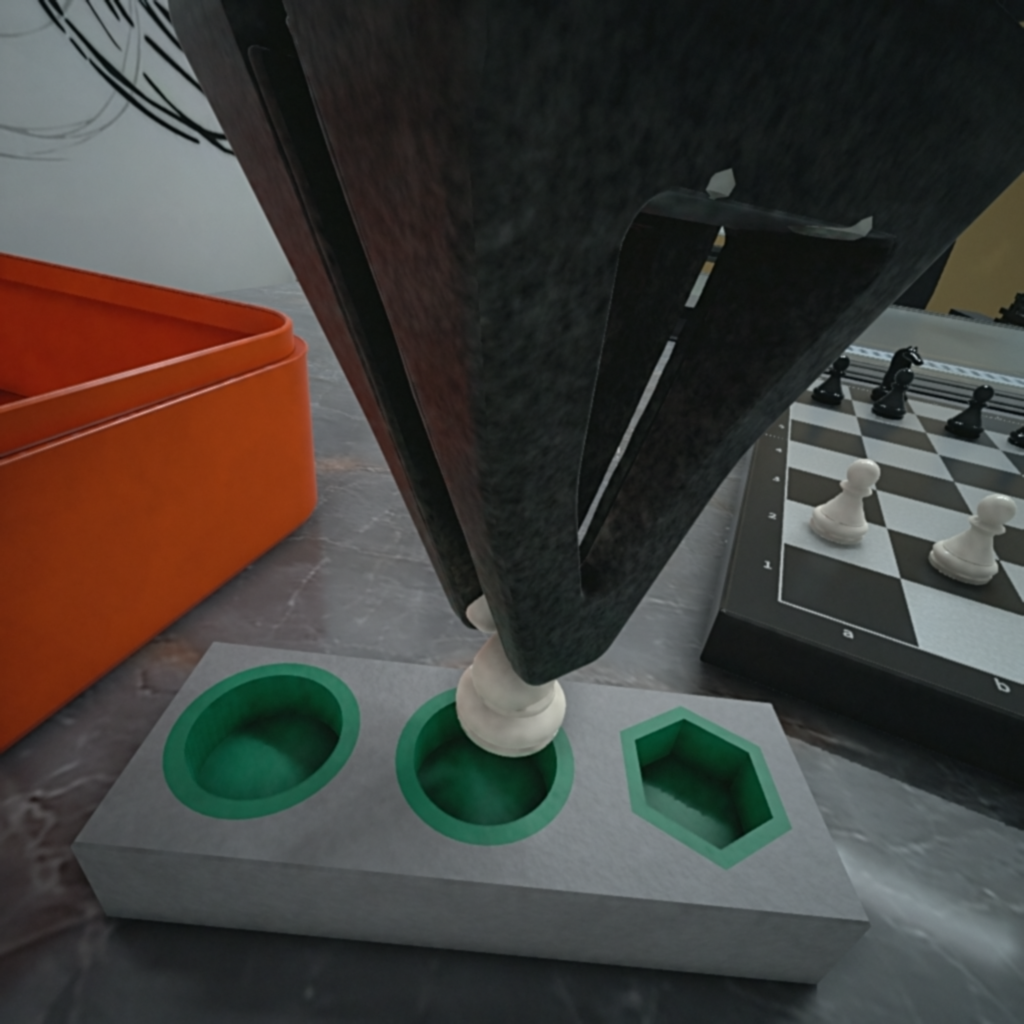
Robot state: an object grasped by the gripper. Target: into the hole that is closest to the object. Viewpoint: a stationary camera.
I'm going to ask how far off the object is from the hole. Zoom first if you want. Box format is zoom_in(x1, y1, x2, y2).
zoom_in(310, 570, 630, 890)
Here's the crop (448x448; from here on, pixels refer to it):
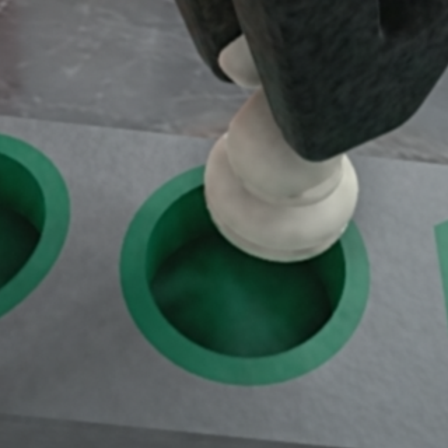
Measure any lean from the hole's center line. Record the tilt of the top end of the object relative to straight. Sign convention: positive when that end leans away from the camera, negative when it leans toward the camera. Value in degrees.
3°
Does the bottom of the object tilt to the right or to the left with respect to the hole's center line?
left
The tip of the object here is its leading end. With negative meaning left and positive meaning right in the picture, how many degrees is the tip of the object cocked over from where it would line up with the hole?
-3°
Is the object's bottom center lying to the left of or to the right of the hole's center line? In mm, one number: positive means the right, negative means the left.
2
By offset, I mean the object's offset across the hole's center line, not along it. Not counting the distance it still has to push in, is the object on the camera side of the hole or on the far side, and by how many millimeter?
On the far side, 6 mm.
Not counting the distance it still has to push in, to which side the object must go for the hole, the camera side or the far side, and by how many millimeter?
To the camera side, 6 mm.
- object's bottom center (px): (276, 202)
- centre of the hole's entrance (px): (246, 257)
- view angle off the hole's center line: 36°
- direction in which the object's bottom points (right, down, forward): [-0.17, 0.87, 0.47]
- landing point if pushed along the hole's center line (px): (273, 219)
